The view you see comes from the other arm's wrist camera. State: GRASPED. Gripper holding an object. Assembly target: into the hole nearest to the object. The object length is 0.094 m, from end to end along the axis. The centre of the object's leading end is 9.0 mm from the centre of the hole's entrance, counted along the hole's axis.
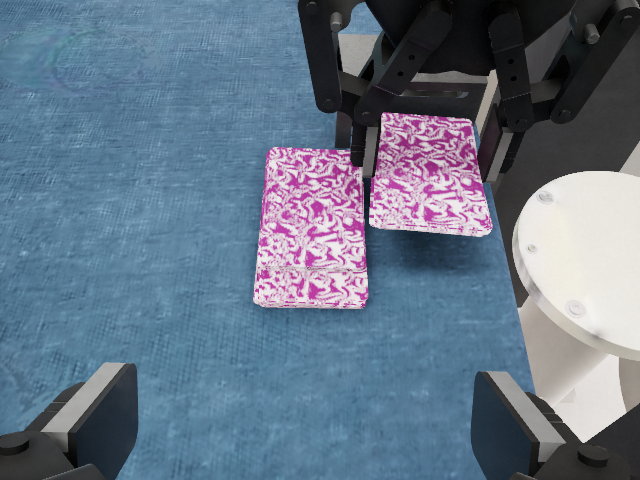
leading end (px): (419, 116)
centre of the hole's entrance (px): (411, 92)
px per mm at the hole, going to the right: 1.7
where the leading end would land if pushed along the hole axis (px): (418, 106)
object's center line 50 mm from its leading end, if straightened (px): (428, 180)
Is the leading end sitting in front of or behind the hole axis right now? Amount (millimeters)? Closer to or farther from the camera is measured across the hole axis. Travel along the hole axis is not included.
behind, 11.3 mm
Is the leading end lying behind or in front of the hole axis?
behind
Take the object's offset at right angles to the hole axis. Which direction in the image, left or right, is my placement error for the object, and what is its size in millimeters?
Right, 3.3 mm
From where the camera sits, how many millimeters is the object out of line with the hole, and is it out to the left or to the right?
3.3 mm, to the right
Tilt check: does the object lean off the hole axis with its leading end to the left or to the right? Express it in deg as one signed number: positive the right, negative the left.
0
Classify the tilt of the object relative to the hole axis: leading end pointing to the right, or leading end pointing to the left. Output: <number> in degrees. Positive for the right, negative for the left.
0
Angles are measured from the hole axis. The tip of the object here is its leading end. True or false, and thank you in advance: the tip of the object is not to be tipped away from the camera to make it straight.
True
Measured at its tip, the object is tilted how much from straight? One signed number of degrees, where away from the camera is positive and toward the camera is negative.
+7°
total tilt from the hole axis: 7 degrees
